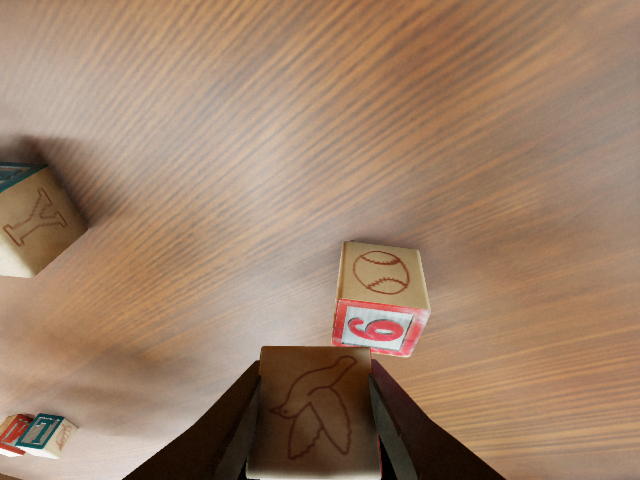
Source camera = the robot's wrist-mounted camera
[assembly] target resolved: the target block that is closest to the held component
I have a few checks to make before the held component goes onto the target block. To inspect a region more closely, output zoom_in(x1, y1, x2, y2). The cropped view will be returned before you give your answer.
zoom_in(80, 90, 470, 480)
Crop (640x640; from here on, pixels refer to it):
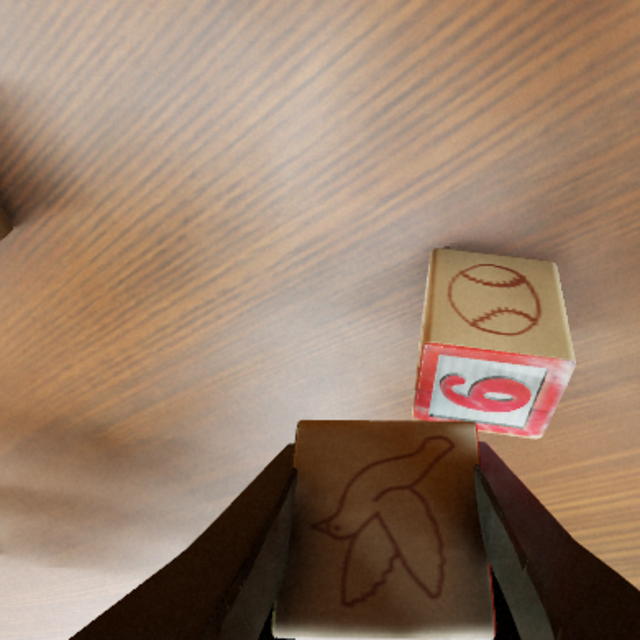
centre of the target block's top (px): [486, 395]
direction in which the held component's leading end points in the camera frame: [0.01, -0.79, 0.61]
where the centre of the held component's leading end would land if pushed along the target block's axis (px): [395, 385]
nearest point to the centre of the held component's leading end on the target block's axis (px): [488, 455]
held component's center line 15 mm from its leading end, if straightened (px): [376, 526]
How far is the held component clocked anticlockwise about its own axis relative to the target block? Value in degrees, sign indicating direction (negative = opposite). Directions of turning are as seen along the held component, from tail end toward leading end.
2
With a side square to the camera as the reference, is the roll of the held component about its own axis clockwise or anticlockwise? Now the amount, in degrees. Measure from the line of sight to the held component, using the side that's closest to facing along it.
1° anticlockwise
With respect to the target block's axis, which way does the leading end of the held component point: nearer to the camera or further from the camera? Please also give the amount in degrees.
13° nearer
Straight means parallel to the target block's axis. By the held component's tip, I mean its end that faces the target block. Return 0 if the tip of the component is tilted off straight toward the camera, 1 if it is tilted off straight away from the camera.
0
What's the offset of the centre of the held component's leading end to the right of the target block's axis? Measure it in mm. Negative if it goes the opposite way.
-19
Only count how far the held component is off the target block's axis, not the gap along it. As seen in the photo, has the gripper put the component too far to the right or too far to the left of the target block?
It has put it too far to the left.
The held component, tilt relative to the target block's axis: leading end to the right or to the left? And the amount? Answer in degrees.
6° left
